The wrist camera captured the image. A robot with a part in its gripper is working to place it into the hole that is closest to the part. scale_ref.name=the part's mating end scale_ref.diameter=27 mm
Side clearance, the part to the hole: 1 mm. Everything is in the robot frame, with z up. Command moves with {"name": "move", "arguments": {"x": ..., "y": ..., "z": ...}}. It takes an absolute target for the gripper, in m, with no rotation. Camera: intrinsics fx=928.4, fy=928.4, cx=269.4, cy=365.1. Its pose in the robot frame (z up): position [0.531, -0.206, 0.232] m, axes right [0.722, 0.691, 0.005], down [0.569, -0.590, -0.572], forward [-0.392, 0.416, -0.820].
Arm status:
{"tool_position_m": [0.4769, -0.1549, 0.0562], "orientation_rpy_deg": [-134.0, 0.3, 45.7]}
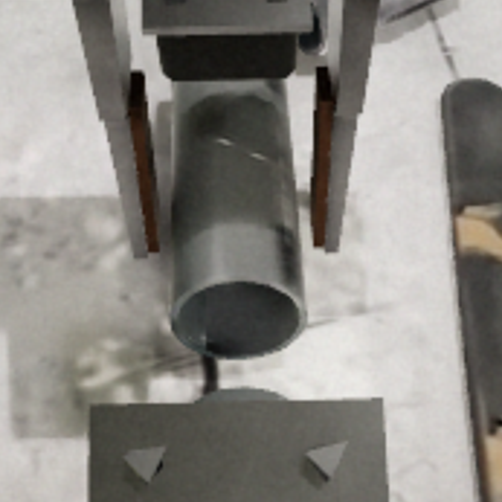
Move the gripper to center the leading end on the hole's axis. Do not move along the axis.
{"name": "move", "arguments": {"x": 0.4768, "y": -0.1550, "z": 0.0579}}
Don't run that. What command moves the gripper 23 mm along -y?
{"name": "move", "arguments": {"x": 0.4769, "y": -0.1779, "z": 0.0562}}
